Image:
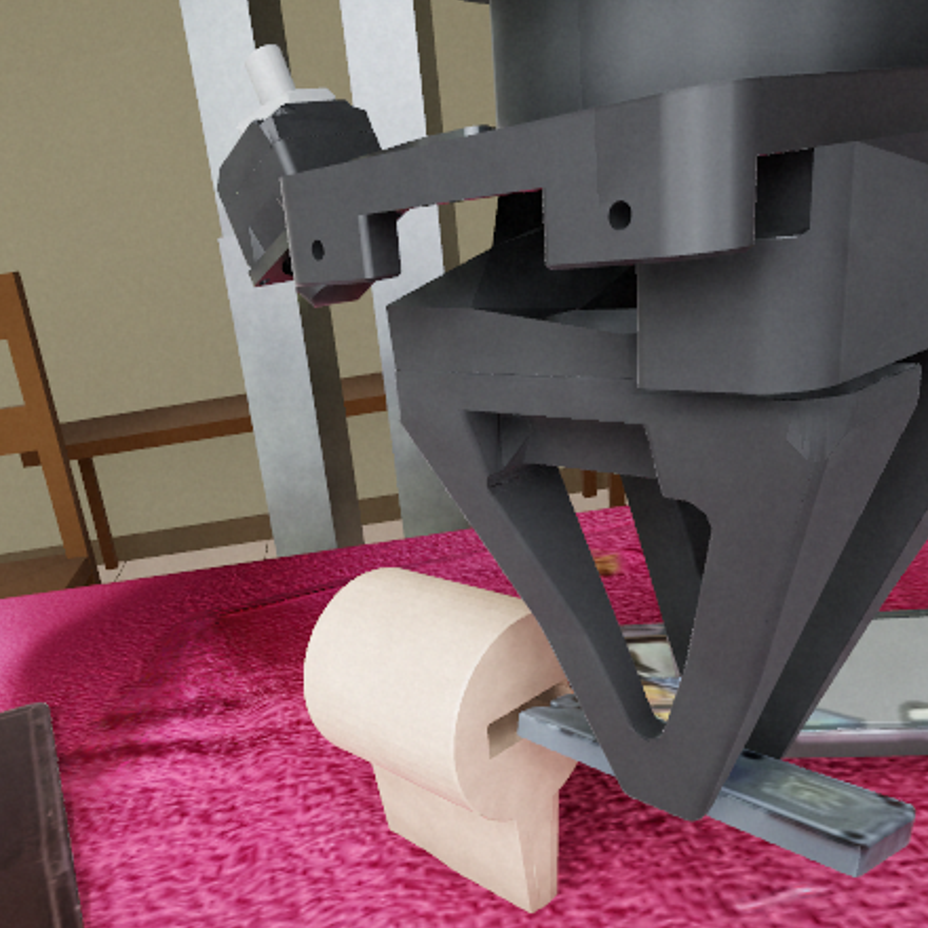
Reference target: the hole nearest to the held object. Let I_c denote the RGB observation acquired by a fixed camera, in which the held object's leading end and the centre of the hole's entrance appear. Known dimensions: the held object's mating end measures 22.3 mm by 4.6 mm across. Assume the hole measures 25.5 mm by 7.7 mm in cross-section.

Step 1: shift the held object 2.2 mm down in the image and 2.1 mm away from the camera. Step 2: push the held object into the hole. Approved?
No. Turn the held object 13 degrees counterclockwise, as seen from its back end. Then make that move, and slide it straight in.
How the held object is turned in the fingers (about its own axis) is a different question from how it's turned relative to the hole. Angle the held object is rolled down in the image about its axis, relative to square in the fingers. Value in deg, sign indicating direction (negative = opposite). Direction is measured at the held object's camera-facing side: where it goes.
-11
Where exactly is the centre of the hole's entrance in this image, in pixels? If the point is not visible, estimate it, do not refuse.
(531, 716)
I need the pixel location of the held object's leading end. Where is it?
(545, 710)
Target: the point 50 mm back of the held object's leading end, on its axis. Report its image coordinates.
(790, 802)
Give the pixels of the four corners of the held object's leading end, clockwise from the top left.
(515, 708), (575, 690), (573, 711), (513, 730)
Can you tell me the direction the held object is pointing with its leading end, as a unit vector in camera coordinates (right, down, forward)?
[-0.62, -0.24, 0.75]
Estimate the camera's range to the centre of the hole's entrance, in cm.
20.3 cm
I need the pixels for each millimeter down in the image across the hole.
4.9
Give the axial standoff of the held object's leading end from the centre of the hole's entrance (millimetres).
4.1 mm
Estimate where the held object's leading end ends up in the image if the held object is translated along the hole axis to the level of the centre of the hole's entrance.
(529, 704)
